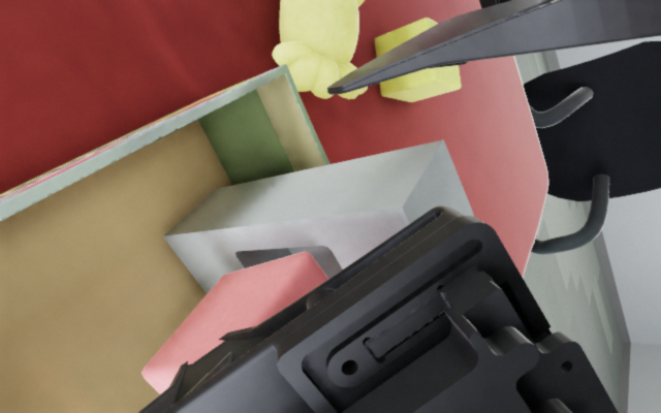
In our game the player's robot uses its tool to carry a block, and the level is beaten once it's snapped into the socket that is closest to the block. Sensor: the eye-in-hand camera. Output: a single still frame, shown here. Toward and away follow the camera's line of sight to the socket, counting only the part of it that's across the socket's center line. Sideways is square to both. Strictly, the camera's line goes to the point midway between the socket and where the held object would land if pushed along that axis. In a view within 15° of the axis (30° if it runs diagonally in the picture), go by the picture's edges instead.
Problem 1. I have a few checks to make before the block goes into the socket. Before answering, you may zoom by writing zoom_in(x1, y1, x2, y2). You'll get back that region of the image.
zoom_in(170, 130, 420, 380)
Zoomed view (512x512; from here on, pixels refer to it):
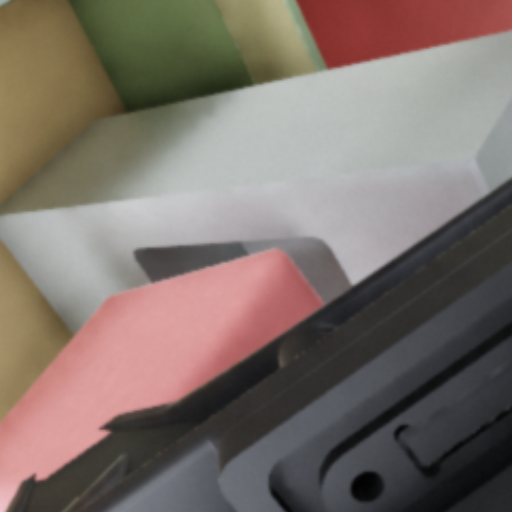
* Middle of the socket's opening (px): [283, 346]
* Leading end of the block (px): [268, 367]
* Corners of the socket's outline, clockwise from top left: [128, 249], [323, 235], [448, 449], [253, 428]
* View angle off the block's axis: 58°
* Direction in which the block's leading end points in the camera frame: [0.42, -0.57, 0.70]
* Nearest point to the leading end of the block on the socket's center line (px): [267, 369]
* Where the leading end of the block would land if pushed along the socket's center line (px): [284, 344]
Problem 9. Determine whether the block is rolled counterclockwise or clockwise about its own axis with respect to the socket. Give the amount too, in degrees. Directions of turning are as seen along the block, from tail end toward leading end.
Counterclockwise, 8°
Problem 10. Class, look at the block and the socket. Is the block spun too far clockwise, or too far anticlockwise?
anticlockwise
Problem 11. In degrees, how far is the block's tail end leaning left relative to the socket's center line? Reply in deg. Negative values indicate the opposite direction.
-2
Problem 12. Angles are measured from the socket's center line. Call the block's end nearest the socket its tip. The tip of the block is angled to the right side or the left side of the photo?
It is angled to the left side.
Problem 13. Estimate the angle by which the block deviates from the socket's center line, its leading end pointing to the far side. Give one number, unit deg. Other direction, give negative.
3
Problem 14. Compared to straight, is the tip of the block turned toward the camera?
No
